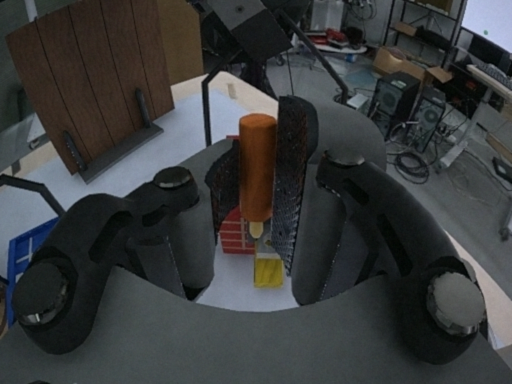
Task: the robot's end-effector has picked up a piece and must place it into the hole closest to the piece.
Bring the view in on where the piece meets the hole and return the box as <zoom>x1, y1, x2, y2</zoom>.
<zoom>180, 170, 310, 300</zoom>
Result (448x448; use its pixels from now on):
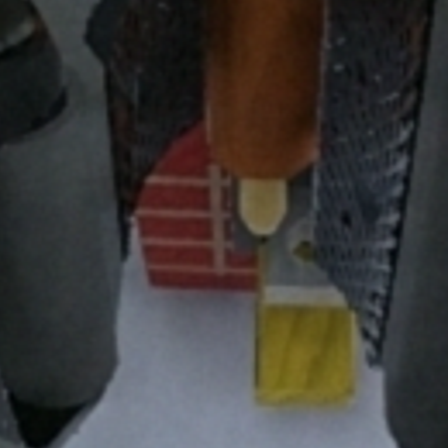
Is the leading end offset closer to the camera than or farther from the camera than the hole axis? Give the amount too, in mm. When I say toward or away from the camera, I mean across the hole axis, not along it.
closer, 14 mm
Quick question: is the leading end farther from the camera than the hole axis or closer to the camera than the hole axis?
closer
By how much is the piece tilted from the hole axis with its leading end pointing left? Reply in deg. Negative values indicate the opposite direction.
-1
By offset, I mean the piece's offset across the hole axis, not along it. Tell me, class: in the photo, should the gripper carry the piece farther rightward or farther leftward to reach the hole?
It should carry it farther rightward.
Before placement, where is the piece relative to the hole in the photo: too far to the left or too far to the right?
It's too far to the left.
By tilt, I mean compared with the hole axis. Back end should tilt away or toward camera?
toward
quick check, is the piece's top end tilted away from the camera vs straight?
yes
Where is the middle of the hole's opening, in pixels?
(312, 242)
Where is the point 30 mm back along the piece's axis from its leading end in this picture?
(265, 56)
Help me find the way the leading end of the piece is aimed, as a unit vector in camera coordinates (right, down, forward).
[-0.01, 0.78, 0.62]
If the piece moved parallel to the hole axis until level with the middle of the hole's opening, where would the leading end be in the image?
(260, 309)
